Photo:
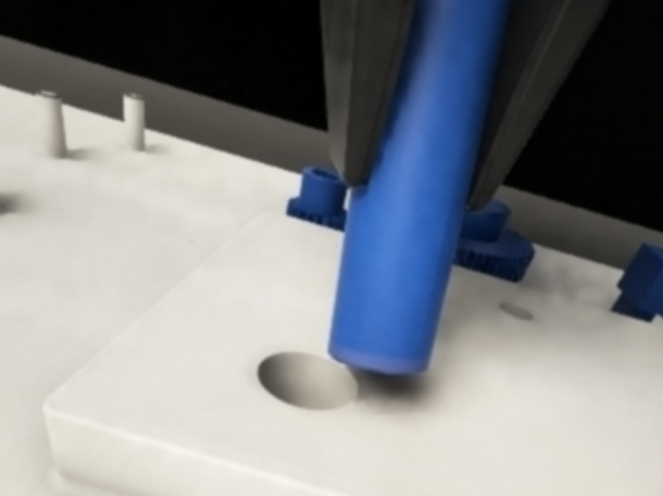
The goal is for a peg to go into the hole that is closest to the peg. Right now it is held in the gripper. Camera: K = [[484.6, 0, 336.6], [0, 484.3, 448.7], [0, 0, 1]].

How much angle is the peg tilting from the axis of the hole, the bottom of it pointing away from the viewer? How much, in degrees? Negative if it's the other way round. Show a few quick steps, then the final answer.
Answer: If it were straight, the peg would be seen about 61° from end-on
It's seen about 80° from end-on
Its back end leans 80 - 61 = 19° away from the viewer, so its bottom points toward the viewer
So: -19
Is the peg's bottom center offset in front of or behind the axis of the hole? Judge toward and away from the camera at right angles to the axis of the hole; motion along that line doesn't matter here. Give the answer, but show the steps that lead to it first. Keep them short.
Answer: Bottom at x=377, y=362, hole at x=308, y=378
Gap along the axis ≈ 7.9 mm
Pushed straight in, it lands at x=364, y=402
Its miss has a component of 8.9 px toward the viewer
Scale that way ≈ 3.34 px/mm
Offset = 8.9 / 3.34 = 2.7 mm
So: In front
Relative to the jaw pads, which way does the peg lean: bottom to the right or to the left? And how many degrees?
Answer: 0°
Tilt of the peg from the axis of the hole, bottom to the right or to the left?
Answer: Right
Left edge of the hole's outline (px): x=259, y=364
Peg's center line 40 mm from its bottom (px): x=435, y=46
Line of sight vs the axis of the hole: 57°
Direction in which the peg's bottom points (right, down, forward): [-0.15, 0.92, 0.36]
